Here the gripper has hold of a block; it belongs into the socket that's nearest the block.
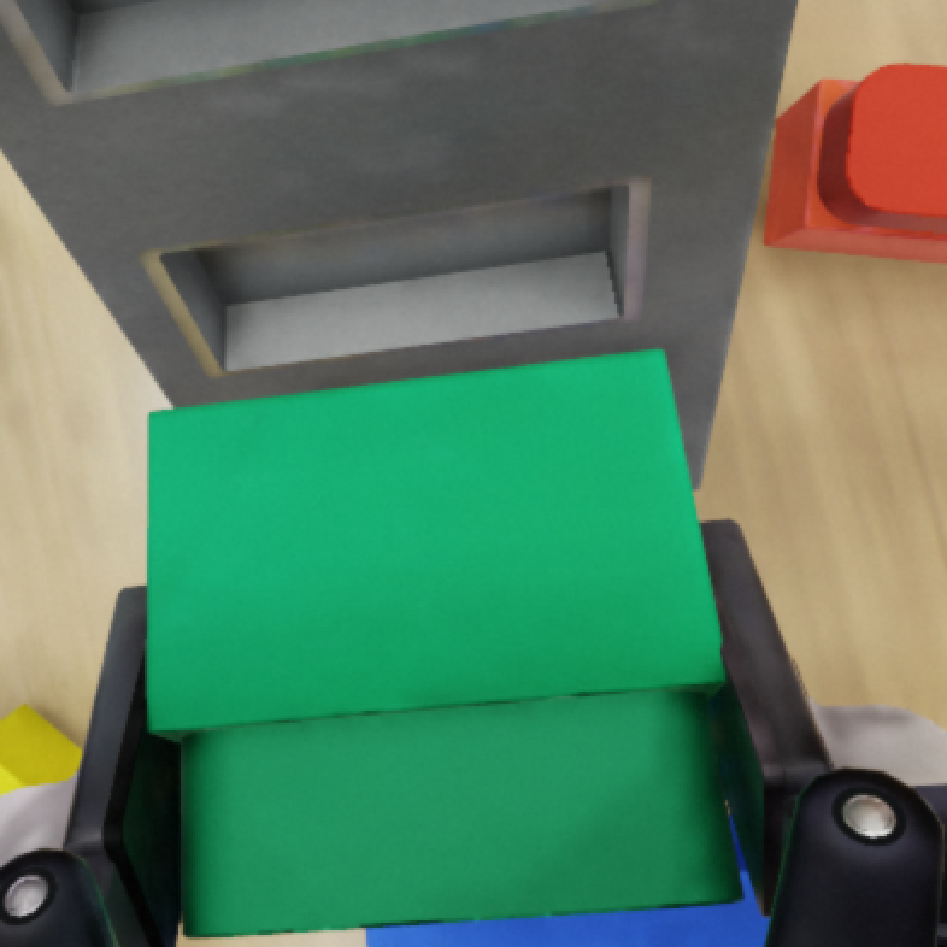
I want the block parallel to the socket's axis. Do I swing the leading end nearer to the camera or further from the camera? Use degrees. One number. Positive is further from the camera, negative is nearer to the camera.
6
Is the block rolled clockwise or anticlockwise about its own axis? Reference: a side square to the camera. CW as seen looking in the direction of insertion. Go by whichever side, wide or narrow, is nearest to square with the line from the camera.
anticlockwise
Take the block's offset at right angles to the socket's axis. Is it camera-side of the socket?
Yes.
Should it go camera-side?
No.
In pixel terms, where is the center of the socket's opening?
[404, 287]
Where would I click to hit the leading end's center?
[412, 423]
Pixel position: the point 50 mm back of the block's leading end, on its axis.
[452, 836]
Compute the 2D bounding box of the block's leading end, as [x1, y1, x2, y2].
[145, 346, 665, 484]
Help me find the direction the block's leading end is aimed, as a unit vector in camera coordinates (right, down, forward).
[-0.06, -0.90, 0.42]
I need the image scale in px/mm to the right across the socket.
6.5
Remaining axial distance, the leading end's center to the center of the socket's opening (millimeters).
29.5 mm
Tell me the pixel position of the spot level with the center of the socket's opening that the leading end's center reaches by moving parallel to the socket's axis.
[395, 241]
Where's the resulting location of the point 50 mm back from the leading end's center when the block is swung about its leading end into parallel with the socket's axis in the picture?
[449, 832]
